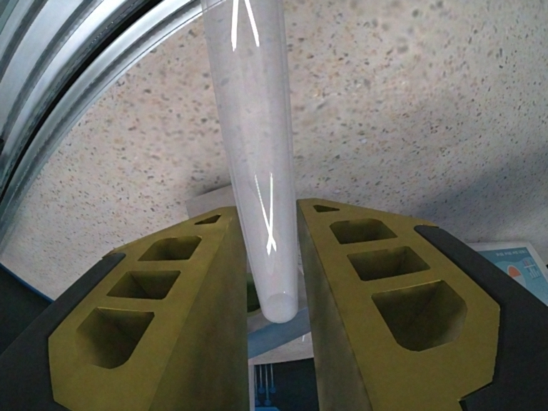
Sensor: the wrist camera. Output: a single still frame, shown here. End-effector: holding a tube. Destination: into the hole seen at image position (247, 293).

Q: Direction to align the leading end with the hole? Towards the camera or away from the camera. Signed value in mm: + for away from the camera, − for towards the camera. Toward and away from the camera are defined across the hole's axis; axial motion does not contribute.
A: 11.4
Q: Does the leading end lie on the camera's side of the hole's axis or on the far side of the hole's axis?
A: Camera's side
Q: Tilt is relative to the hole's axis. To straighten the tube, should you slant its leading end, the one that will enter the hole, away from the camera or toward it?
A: away
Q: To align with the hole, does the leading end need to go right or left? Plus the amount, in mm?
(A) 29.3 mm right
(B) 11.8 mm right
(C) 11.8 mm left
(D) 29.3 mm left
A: C
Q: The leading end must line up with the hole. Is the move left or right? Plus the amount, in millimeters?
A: Left, 11.8 mm
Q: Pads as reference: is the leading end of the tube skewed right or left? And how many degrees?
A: 0°
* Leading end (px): (279,307)
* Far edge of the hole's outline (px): (243,276)
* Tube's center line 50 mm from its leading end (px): (266,206)
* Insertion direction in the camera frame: [0.05, 0.71, 0.71]
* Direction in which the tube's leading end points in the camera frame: [0.08, 0.79, 0.61]
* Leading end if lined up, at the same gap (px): (245,288)
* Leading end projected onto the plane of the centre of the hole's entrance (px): (280,311)
